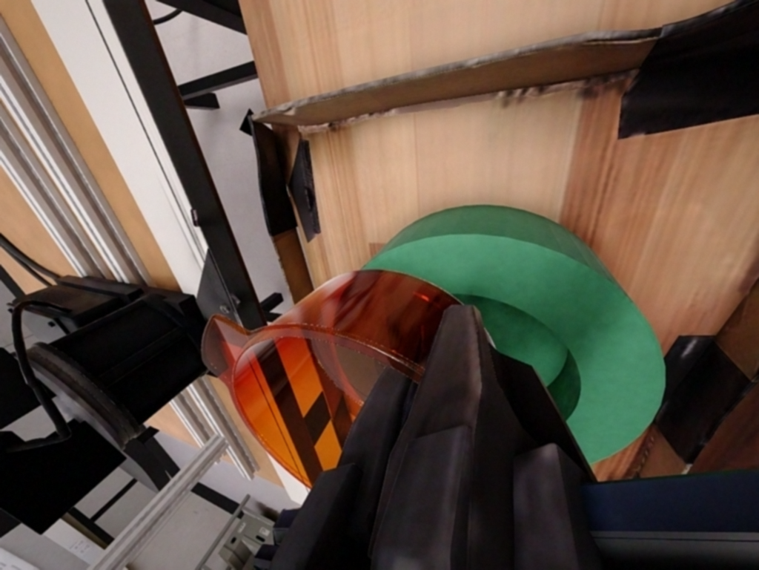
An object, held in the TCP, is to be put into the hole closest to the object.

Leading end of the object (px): (392, 356)
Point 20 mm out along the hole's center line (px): (455, 418)
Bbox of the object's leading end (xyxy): [309, 267, 499, 424]
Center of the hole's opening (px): (462, 377)
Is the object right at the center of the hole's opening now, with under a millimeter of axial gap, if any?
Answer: No
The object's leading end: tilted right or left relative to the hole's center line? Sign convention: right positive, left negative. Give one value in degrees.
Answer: 0
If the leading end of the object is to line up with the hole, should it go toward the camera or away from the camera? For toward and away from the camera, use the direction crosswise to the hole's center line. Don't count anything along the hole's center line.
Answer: Away
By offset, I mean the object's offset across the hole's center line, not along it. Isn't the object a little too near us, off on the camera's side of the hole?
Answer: Yes
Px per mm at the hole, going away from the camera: 1.7
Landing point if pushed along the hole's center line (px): (401, 337)
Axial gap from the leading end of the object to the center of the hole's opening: 12 mm
